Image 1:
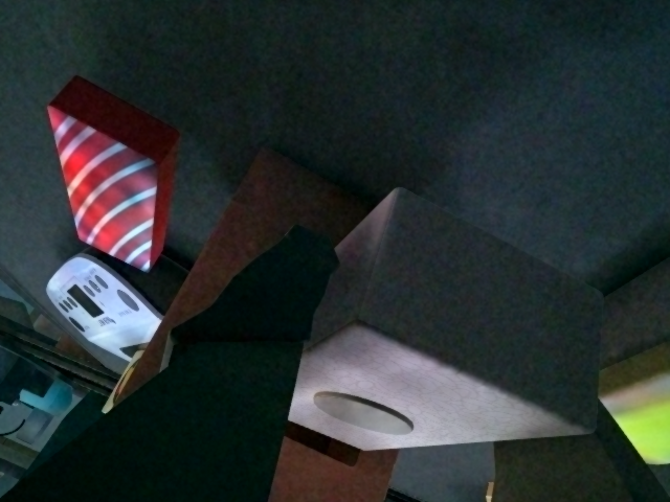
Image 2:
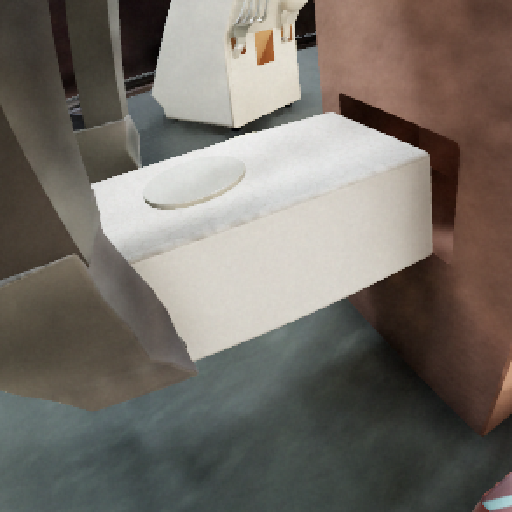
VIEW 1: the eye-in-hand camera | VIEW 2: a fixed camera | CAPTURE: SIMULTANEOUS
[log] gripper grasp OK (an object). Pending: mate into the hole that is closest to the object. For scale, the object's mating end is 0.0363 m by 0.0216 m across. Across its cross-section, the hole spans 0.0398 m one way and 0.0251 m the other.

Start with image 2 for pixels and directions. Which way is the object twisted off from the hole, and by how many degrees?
Counterclockwise, 3°
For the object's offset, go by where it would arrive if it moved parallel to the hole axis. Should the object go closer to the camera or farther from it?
Closer
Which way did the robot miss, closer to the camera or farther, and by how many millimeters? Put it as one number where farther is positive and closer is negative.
+2.7 mm
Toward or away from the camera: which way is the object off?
Away from the camera
